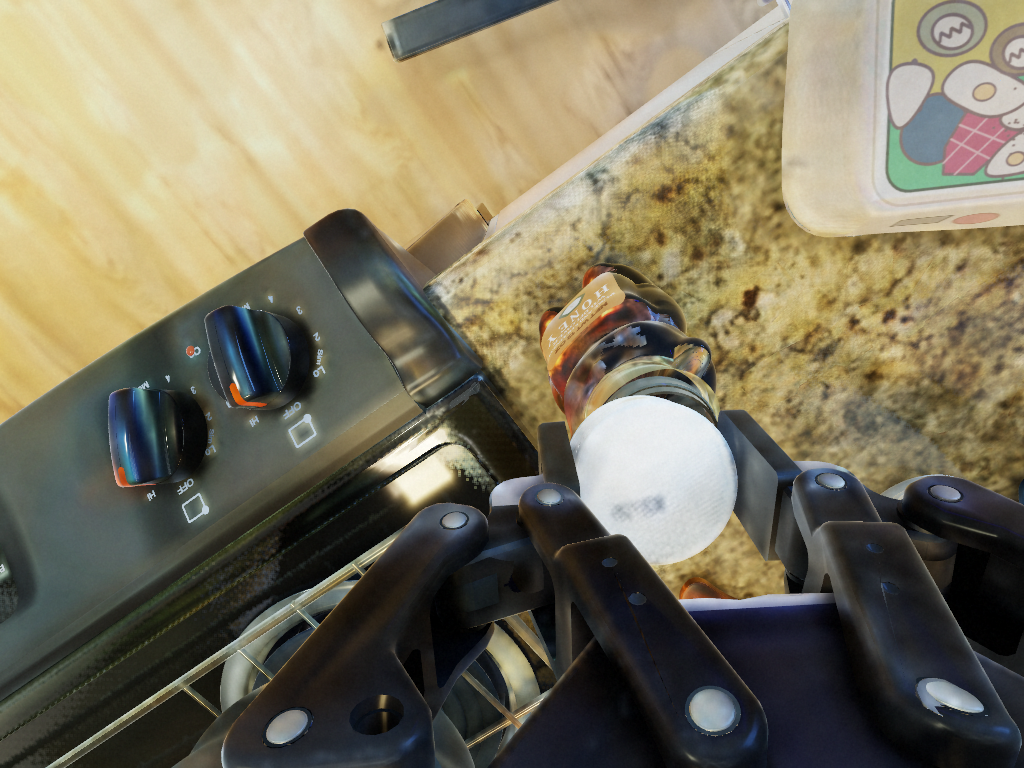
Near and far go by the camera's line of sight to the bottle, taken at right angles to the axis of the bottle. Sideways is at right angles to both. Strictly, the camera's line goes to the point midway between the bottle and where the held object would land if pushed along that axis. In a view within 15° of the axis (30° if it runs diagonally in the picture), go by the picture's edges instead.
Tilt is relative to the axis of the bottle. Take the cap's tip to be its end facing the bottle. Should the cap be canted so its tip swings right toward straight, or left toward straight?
Right
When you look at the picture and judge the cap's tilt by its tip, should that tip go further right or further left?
The tip should go further right.
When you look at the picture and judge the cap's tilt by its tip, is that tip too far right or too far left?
The tip is too far left.
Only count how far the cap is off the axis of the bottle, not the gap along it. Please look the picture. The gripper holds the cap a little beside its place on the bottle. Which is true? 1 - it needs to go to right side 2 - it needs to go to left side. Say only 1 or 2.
1
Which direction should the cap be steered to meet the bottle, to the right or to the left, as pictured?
It should be steered to the right.
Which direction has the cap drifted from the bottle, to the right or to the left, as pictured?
It has drifted to the left.
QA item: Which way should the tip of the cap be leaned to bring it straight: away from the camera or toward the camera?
The tip should be leaned 17° toward the camera.
